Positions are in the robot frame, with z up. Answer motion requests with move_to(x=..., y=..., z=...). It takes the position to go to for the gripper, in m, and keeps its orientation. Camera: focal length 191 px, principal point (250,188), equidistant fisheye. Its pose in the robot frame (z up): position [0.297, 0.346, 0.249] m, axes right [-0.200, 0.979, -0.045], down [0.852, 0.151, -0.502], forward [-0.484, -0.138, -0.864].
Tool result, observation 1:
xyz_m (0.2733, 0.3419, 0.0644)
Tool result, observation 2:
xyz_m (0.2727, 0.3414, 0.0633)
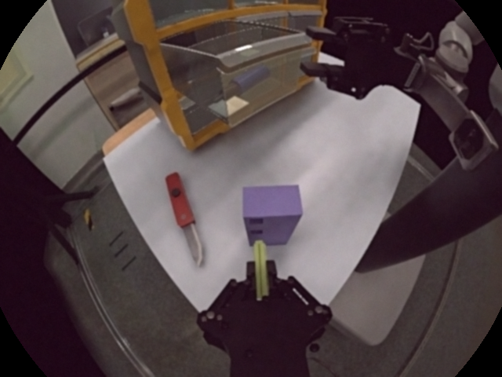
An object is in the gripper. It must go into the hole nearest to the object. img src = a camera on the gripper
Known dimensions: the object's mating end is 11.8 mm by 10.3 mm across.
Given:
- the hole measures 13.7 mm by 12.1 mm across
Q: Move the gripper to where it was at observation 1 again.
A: move_to(x=0.2733, y=0.3419, z=0.0644)
